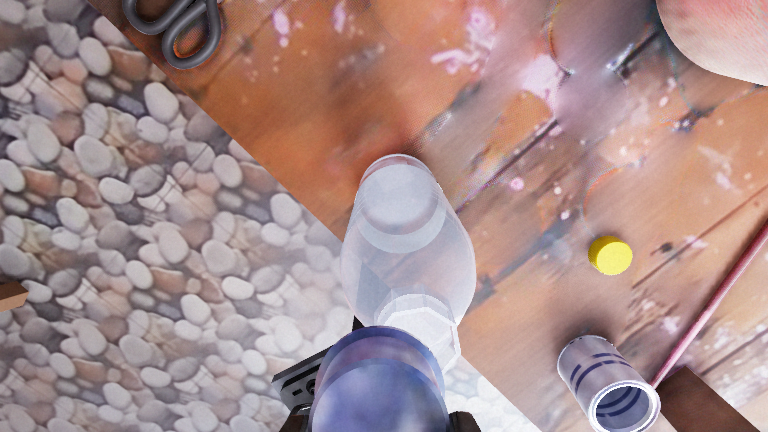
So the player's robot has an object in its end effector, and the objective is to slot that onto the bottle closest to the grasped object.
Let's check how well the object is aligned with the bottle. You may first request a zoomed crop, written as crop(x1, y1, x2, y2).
crop(220, 122, 530, 432)
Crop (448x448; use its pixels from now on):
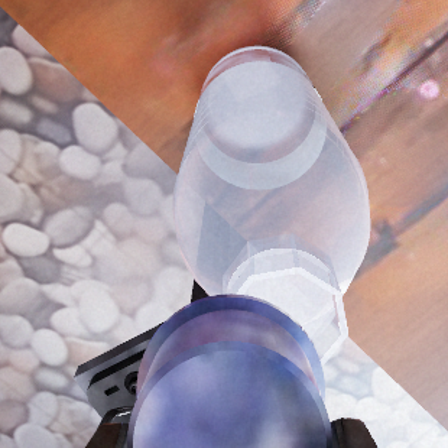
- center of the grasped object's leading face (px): [230, 385]
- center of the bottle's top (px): [285, 324]
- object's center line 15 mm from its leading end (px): [230, 428]
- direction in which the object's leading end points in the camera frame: [0.00, -0.02, 1.00]
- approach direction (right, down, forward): [0.00, -0.28, 0.96]
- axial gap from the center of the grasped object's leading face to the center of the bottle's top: 21.6 mm
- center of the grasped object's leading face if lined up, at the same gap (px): [294, 394]
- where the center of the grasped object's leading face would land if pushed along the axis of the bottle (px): [232, 317]

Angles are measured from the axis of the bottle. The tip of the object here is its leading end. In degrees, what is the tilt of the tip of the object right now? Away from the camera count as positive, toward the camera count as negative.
+15°

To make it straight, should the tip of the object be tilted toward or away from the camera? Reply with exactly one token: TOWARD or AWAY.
TOWARD

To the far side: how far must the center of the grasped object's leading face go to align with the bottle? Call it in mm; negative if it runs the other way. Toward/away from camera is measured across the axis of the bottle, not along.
2.4

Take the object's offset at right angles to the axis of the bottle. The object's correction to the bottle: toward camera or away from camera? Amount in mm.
Away from camera, 2.4 mm.
